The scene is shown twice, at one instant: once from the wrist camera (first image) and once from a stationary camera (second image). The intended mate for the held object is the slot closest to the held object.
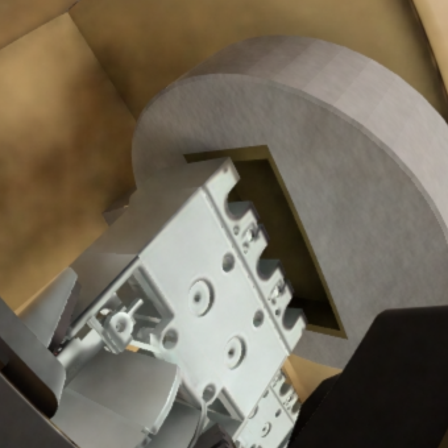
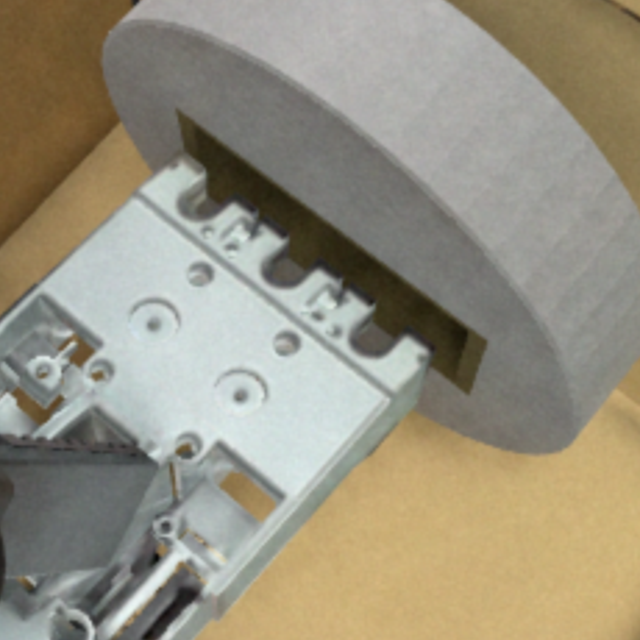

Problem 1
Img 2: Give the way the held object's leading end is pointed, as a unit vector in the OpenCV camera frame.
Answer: [0.65, -0.68, 0.35]

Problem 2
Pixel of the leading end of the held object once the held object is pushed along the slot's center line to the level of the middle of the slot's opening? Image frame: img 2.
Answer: [312, 264]

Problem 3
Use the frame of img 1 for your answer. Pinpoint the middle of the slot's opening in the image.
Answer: [271, 252]

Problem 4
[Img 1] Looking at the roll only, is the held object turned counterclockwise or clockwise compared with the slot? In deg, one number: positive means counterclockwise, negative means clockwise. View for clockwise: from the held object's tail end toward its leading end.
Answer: +0.1

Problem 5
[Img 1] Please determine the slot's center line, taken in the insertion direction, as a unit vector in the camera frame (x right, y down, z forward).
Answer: [0.66, -0.60, 0.45]

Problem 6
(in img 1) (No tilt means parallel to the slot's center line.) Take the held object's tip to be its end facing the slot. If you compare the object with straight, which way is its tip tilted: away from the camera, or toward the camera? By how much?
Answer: Away from the camera, 5.2 degrees

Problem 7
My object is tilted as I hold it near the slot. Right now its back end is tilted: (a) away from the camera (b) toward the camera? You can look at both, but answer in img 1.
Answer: b

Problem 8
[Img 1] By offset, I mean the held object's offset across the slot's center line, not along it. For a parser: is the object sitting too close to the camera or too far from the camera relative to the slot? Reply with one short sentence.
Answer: It is too far from the camera.

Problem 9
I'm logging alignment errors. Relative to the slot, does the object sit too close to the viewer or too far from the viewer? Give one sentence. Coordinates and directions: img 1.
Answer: It sits too far from the viewer.

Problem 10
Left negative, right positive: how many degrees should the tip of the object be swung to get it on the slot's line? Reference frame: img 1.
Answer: 3.4°

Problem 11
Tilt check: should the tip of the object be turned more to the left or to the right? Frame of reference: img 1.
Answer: right

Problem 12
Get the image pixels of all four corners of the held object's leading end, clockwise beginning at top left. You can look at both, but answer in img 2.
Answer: [180, 148], [437, 346], [417, 402], [184, 218]

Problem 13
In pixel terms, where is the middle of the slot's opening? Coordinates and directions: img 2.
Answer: [326, 255]

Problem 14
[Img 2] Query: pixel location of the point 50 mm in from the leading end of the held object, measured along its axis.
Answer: [154, 429]

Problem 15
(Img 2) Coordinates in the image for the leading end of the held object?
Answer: [300, 277]

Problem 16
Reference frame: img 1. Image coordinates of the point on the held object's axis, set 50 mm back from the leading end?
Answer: [156, 352]

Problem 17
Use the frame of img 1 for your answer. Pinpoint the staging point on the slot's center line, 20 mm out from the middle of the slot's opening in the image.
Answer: [240, 291]

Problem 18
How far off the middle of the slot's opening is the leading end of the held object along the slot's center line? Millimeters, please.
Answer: 4 mm

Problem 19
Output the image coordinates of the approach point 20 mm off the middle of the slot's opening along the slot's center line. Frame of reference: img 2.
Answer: [268, 319]

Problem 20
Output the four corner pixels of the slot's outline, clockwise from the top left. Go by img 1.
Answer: [192, 165], [267, 158], [340, 331], [272, 315]

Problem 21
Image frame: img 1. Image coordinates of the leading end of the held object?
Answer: [238, 249]

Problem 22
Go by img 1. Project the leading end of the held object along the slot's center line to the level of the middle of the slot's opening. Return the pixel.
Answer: [244, 241]
